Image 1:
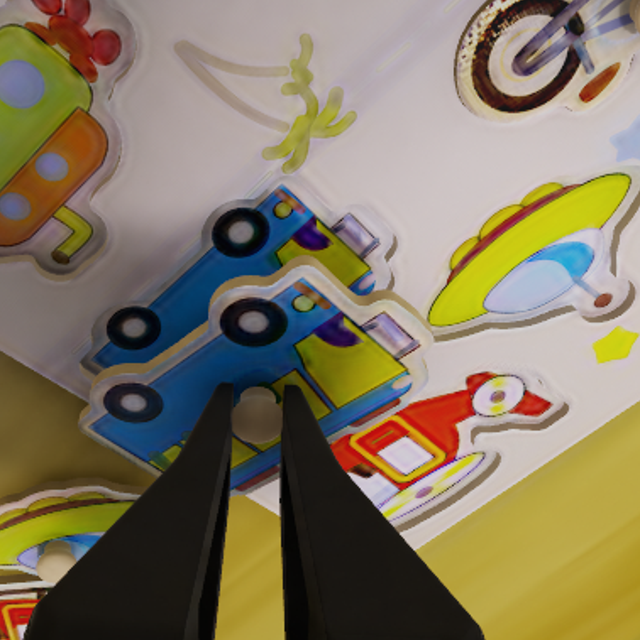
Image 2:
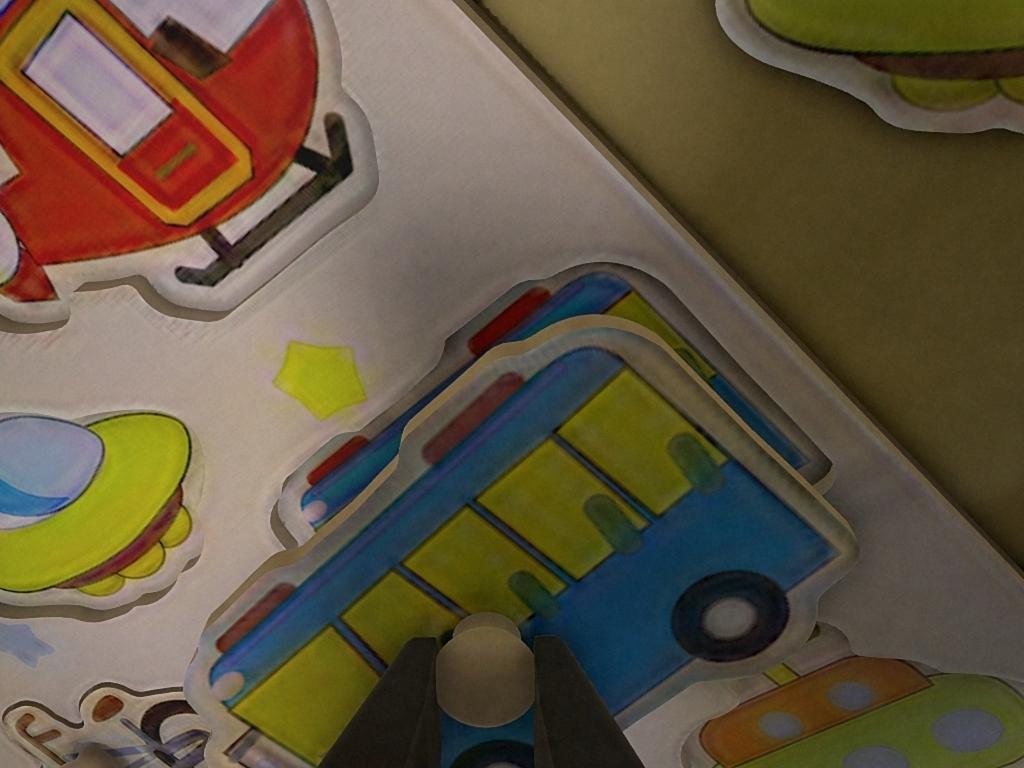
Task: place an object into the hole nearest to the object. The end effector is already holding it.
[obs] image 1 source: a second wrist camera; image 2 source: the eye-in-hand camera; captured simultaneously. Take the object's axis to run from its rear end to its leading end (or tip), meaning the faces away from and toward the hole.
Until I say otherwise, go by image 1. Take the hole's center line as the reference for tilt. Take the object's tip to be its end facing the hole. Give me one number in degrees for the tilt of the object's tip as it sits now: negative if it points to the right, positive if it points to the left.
-11.3°

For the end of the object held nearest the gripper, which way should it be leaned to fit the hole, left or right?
right

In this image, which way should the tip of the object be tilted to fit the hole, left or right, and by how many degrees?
Left, 11.3 degrees

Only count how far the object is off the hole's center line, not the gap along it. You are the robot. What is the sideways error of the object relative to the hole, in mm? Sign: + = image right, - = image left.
-2 mm

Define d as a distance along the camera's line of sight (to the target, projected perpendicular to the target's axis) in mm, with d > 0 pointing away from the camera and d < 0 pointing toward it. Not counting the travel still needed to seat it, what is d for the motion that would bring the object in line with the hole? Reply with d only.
-3

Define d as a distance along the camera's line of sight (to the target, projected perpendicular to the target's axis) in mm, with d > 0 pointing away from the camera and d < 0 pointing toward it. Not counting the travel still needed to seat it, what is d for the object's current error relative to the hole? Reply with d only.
3

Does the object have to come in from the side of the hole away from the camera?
Yes

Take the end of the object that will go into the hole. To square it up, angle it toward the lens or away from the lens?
Away from the lens

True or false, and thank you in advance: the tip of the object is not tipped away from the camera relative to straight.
True
